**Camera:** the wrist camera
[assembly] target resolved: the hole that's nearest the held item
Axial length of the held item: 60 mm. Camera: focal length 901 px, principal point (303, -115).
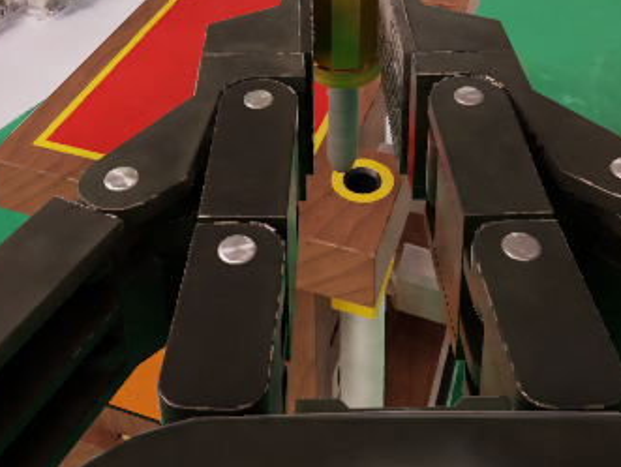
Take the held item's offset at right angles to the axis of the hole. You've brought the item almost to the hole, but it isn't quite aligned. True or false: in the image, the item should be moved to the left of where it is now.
False
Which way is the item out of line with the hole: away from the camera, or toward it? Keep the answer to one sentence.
It is out of line toward the camera.
